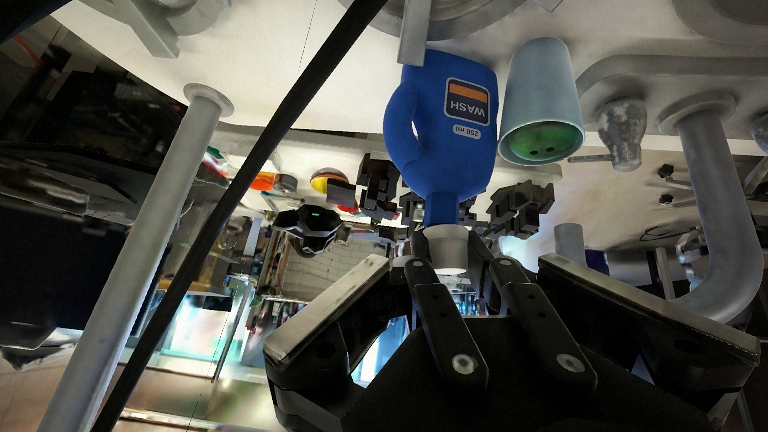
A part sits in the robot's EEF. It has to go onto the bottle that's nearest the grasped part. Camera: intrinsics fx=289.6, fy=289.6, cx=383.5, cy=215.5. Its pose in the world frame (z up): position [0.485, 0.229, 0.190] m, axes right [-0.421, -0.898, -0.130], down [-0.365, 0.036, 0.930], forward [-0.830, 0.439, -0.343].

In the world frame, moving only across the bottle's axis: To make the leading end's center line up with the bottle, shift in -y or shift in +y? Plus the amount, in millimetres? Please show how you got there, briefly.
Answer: Move right ≈ -2.5 mm, along [-0.27, -0.96, 0.00]
Move away from the camera ≈ 3.9 mm, along [-0.96, 0.27, 0.00]
y: -2.5 × -0.96 + 3.9 × 0.27 = 3.5 mm
So: +y, 3.5 mm

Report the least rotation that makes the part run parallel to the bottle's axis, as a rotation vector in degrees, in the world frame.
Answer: [-6, 3, 0]

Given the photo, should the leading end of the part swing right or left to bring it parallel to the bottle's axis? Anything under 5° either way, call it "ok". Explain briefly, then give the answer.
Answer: Leading end at [444, 231]
20 mm back along its center line: [447, 266]
If it were straight, that would be at [442, 265]
The difference has a component of 4.5 px right
At about 1.88 px/mm, that's 4.5 / 1.88 = 2.4 mm
Its rear end leans asin(2.4 / 20) = 7° that way, so its leading end points left
So: Right

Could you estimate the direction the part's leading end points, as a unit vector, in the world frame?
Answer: [0.05, 0.11, -0.99]

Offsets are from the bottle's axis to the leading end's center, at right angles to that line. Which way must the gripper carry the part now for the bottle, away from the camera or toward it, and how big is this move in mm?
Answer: Away from the camera, 3.9 mm.

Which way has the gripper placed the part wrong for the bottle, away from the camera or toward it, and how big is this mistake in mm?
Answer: Toward the camera, 3.9 mm.

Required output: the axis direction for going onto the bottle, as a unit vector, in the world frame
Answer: [0.00, 0.00, -1.00]
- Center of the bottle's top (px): [440, 227]
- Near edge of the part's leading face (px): [445, 223]
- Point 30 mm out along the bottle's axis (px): [437, 278]
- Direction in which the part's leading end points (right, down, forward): [0.01, -0.94, 0.35]
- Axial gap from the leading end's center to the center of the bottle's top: 3.3 mm
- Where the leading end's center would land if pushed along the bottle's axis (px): [445, 225]
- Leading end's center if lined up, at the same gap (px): [440, 232]
